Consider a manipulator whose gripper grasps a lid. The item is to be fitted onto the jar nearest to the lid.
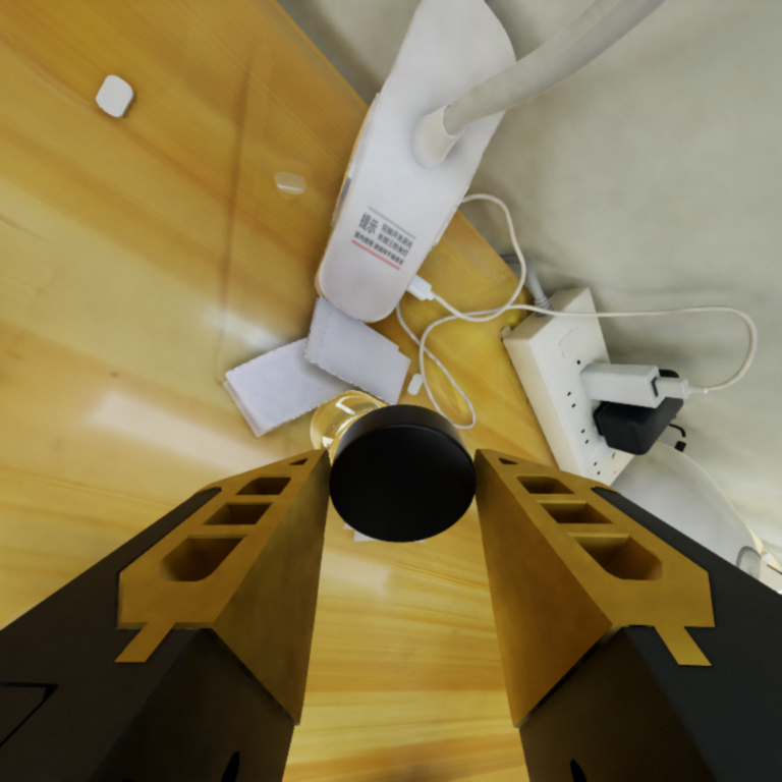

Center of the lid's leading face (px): (400, 463)
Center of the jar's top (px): (377, 458)
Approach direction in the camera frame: [-0.39, -0.15, 0.91]
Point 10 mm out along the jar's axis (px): (384, 467)
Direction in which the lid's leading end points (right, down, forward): [-0.02, -0.40, 0.92]
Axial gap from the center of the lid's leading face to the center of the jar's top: 27.7 mm
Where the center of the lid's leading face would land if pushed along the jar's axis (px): (375, 439)
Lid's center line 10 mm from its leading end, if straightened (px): (413, 475)
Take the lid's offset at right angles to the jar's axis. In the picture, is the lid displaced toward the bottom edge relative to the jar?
No
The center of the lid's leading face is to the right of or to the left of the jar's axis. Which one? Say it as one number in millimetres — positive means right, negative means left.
-0.6
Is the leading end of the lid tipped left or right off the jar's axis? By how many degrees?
21 degrees right
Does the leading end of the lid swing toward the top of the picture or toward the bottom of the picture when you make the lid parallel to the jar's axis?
Down
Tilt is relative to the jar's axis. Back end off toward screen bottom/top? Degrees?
Toward screen bottom, 14°
